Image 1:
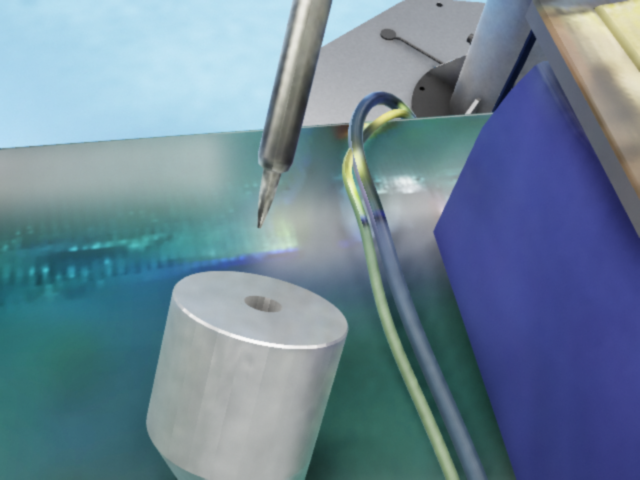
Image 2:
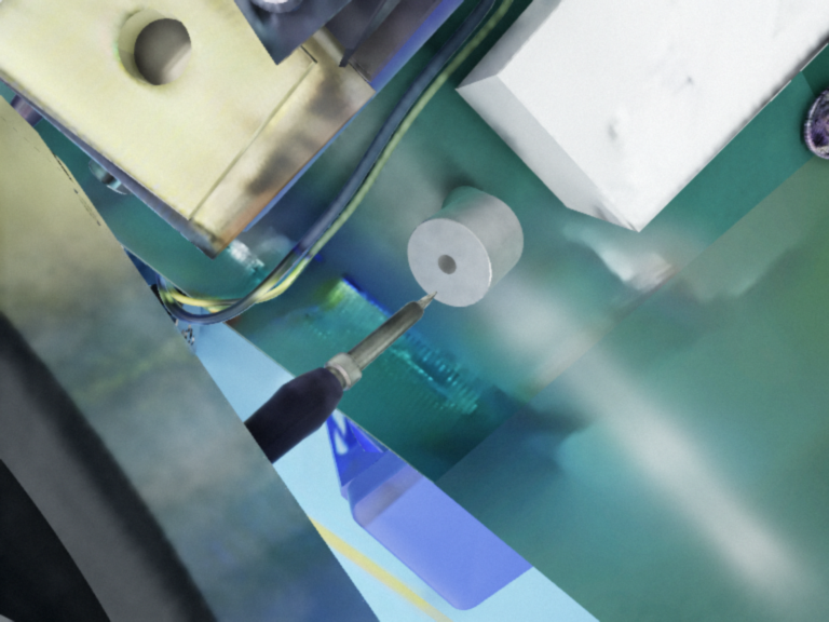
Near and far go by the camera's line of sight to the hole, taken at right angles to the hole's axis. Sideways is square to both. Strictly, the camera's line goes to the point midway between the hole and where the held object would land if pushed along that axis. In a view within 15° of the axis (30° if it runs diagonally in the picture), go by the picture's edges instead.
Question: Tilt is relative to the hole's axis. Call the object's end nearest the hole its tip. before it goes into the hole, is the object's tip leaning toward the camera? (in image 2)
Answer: yes

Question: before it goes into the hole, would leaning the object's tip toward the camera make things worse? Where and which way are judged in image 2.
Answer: yes

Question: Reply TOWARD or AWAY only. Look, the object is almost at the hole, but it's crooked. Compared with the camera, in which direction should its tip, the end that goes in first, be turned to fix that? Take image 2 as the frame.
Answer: AWAY

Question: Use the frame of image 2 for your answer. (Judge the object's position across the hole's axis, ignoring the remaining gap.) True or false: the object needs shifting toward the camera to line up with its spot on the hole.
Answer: False

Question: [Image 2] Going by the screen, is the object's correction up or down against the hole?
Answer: The correction is up on the screen.

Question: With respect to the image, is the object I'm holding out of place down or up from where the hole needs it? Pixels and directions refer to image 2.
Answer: down

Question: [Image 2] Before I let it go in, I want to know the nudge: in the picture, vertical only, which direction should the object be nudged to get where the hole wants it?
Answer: Up
